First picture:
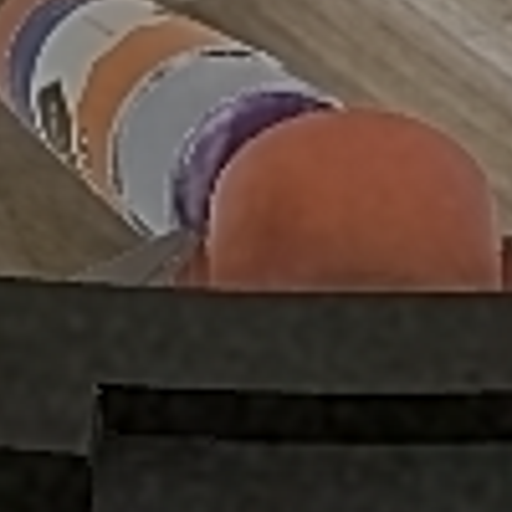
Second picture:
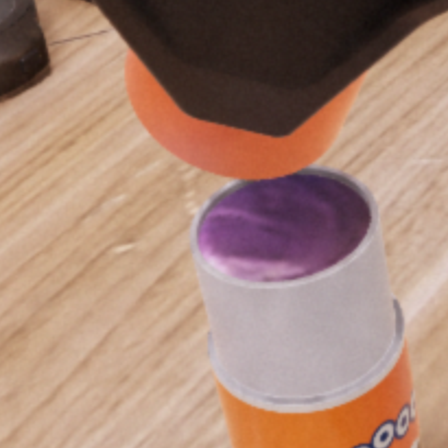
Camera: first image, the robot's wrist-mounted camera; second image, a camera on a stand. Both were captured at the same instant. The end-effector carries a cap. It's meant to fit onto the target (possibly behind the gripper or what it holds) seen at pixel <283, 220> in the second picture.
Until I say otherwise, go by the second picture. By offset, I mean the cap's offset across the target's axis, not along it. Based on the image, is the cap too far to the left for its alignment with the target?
Yes
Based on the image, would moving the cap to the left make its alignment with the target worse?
Yes
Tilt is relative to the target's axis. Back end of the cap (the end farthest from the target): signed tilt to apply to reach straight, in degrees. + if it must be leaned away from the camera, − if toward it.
25°
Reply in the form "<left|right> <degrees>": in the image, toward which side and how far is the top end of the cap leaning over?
right 19
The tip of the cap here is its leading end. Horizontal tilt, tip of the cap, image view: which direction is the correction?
Right
